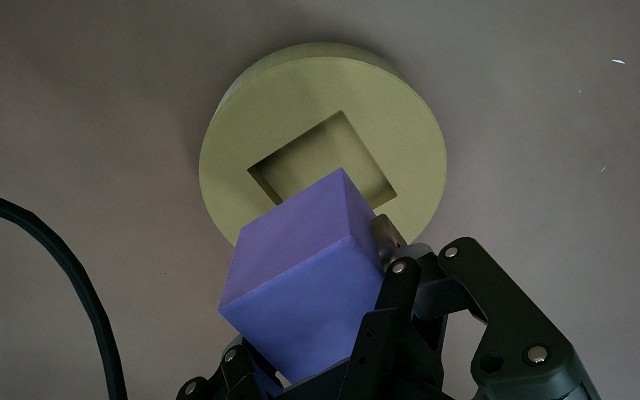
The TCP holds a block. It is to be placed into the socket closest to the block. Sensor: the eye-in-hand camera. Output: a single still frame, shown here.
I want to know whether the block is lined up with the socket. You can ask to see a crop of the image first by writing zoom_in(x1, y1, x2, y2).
zoom_in(120, 40, 480, 400)
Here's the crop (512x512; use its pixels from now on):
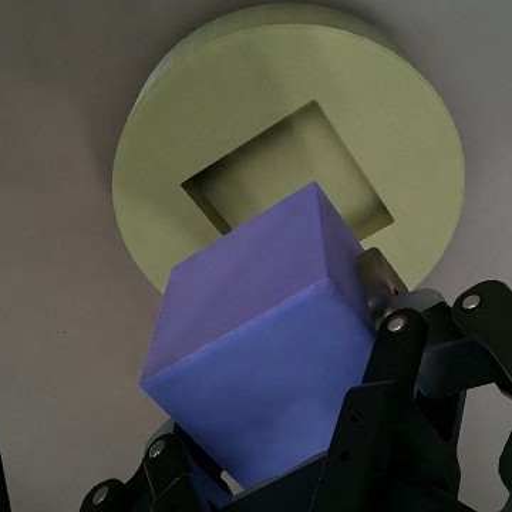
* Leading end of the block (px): (290, 287)
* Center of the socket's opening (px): (290, 203)
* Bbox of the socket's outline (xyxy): [179, 98, 395, 291]
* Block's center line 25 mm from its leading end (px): (291, 329)
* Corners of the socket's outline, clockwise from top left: (179, 184), (314, 98), (395, 221), (269, 291)
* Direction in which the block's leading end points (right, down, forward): [-0.01, -0.46, 0.89]
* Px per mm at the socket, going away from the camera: 2.1
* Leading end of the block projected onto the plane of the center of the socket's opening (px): (284, 217)
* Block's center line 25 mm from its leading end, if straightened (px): (293, 333)

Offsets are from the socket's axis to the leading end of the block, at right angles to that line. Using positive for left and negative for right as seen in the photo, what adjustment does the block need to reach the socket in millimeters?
-2.9 mm

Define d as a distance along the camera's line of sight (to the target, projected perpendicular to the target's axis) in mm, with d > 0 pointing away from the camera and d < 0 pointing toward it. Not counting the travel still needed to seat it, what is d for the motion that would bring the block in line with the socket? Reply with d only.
-6.4

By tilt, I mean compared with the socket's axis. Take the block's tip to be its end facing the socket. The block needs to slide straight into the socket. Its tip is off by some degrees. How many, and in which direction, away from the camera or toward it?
3 degrees, away from the camera.

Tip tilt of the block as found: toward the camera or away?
As found, the tip is tilted 3° away from the camera.

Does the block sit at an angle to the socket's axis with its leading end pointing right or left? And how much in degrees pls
1 deg right

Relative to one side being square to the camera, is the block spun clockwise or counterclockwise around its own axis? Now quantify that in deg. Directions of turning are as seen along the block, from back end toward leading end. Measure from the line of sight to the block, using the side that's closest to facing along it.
32 deg counterclockwise
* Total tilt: 3 deg
